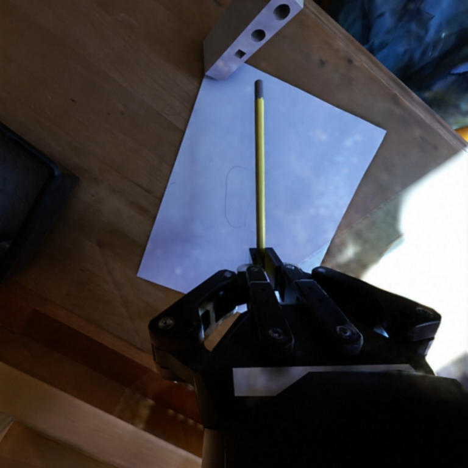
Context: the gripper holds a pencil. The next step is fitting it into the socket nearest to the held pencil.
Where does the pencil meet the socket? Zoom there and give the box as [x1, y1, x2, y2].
[180, 20, 340, 180]
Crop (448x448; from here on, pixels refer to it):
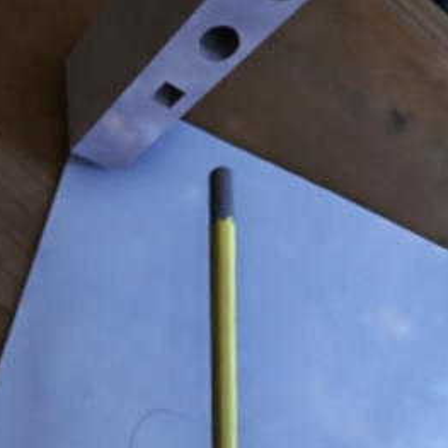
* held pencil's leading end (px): (220, 173)
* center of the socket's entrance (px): (218, 44)
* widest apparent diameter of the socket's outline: 43 px
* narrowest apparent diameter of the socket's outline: 35 px
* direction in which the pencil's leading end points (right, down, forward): [-0.02, -1.00, -0.08]
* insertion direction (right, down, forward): [-0.03, -0.98, -0.17]
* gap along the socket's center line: 35 mm
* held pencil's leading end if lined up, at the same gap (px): (220, 179)
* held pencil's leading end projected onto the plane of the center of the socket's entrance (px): (219, 36)
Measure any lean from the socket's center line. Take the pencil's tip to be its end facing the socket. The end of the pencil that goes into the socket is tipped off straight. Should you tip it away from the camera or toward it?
toward
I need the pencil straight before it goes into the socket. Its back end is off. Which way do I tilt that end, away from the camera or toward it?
Away from the camera.
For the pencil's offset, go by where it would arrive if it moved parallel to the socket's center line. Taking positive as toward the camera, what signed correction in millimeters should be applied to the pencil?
-3 mm
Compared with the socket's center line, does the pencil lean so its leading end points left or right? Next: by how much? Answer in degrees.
0°
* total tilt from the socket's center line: 5°
